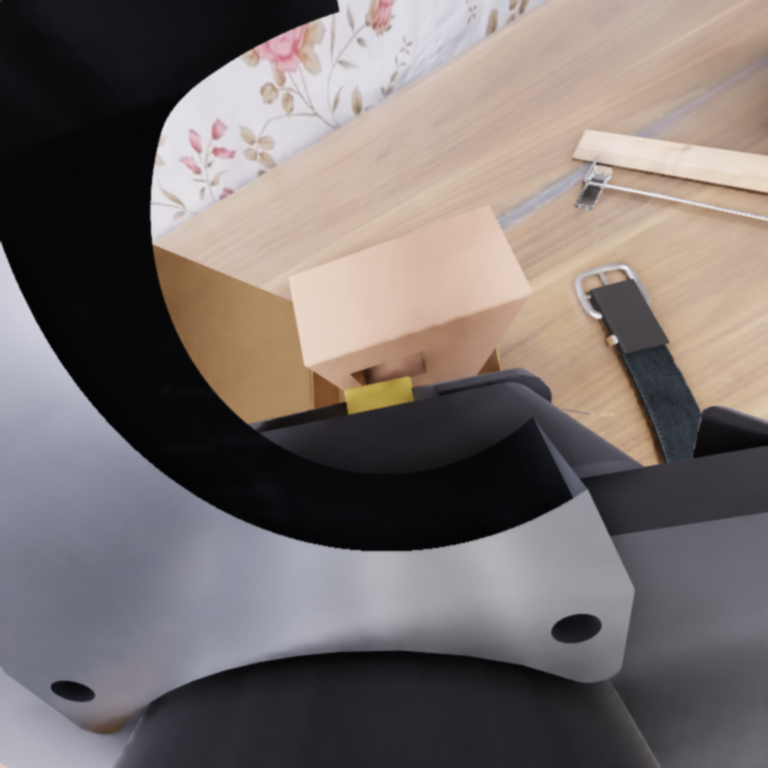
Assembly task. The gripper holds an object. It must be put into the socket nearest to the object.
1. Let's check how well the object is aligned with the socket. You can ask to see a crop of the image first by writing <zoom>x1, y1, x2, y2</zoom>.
<zoom>300, 290, 470, 460</zoom>
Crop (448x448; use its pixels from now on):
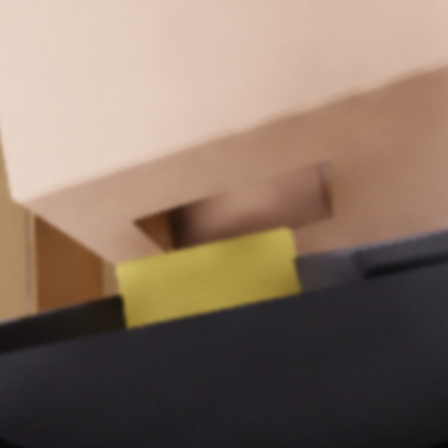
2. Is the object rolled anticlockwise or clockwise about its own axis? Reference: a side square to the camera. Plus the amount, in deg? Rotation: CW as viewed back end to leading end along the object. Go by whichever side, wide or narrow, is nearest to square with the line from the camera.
5.3 deg anticlockwise
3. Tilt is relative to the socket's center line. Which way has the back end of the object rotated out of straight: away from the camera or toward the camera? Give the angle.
Away from the camera, 3.8°
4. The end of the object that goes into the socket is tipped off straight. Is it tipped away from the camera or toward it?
toward
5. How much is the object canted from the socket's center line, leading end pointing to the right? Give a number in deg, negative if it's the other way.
4.2
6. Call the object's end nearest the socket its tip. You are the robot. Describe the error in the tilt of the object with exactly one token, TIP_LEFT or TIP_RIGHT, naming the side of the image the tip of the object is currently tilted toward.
TIP_RIGHT
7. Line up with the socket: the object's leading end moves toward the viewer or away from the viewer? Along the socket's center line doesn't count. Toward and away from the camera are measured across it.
toward
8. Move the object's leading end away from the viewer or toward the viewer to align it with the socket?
toward
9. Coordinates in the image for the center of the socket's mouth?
[243, 219]
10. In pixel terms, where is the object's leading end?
[212, 259]
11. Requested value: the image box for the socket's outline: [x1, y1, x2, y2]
[130, 158, 333, 264]
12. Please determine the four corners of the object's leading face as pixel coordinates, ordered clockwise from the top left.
[113, 262], [290, 225], [292, 257], [152, 286]
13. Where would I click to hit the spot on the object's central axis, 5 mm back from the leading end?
[217, 286]
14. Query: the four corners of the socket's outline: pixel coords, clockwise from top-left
[130, 221], [331, 158], [333, 218], [178, 264]
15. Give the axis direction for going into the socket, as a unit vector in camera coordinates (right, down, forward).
[-0.25, -0.93, 0.27]
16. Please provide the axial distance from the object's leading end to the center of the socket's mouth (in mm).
4.5
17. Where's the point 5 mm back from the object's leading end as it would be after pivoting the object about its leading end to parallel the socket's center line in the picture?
[219, 285]
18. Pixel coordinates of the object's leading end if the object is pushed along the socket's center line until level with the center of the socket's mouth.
[206, 237]
